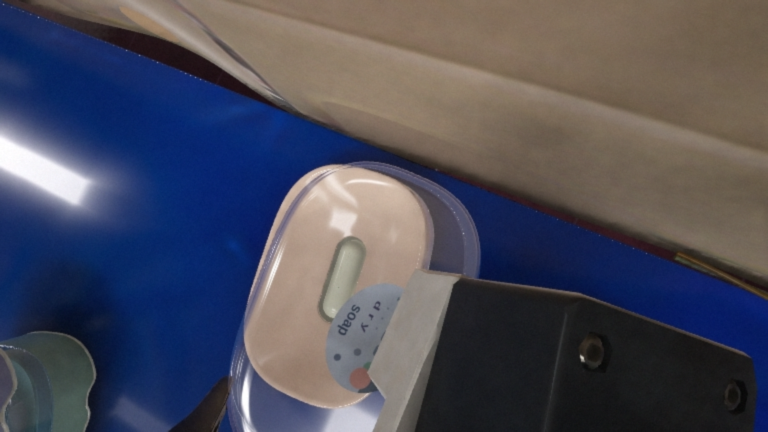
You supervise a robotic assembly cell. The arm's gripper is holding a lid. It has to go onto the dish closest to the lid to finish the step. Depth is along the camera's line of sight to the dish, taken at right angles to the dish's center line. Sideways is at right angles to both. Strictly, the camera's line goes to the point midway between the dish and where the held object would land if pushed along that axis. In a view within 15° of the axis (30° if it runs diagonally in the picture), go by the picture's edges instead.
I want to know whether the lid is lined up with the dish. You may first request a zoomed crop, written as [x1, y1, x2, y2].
[170, 12, 590, 432]
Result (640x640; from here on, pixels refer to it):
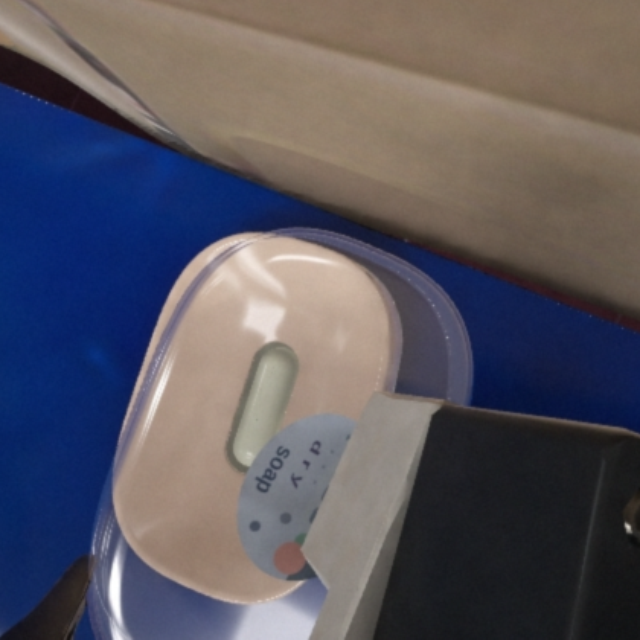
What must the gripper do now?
Tilt the lid's tail end 14° toward the top of the picture and 22° away from the viewer, pivoting on its leading end. Shift the lid 17.8 mm toward the top of the picture and 15.9 mm away from the viewer. Then push it straight on.
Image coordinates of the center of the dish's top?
(246, 411)
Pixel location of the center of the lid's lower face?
(287, 454)
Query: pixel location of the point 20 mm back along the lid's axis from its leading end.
(301, 473)
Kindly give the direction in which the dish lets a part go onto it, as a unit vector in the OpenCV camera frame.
[0.18, 0.11, 0.98]
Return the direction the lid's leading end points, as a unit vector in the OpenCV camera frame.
[-0.26, 0.01, 0.97]
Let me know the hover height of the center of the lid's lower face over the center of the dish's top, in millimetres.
25.0 mm
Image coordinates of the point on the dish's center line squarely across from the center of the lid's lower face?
(220, 418)
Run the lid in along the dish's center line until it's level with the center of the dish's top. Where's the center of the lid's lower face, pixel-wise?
(304, 443)
